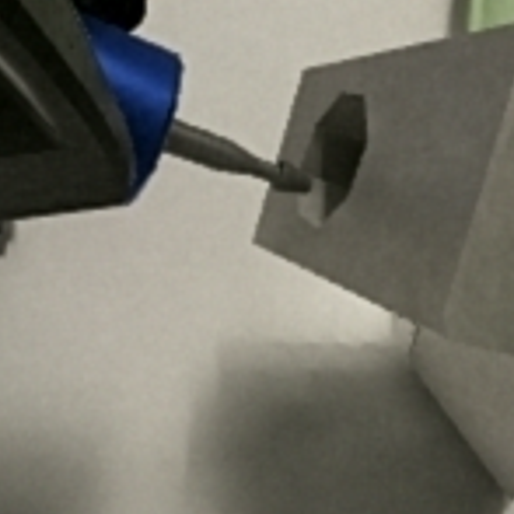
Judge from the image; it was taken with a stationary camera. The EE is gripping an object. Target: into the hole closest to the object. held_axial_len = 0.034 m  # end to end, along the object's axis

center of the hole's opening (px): (330, 158)
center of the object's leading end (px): (310, 186)
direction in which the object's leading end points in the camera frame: [0.86, 0.28, 0.43]
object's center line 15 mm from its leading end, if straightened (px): (193, 149)
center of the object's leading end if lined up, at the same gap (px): (323, 156)
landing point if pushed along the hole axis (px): (316, 188)
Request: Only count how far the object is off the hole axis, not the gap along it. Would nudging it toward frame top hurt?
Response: No
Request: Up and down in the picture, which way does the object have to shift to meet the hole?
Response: Up
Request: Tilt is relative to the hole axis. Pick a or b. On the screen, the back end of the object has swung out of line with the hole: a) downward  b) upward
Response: b
